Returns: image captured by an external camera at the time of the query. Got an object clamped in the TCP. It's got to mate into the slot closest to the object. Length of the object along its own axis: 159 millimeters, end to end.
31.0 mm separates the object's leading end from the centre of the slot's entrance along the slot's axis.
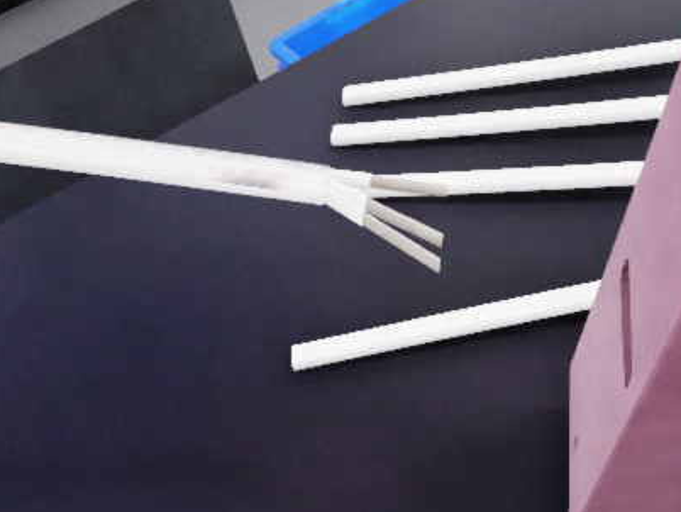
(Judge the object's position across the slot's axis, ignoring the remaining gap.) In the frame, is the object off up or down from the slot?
up
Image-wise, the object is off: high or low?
High
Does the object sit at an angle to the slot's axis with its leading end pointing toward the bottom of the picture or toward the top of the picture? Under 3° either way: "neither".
neither
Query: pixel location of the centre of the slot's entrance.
x=626, y=322
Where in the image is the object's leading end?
x=443, y=226
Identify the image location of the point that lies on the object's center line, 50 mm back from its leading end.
x=125, y=188
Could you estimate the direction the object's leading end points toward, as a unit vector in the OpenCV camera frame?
[0.99, 0.11, 0.02]
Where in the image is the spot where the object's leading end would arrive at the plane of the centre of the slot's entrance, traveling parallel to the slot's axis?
x=638, y=251
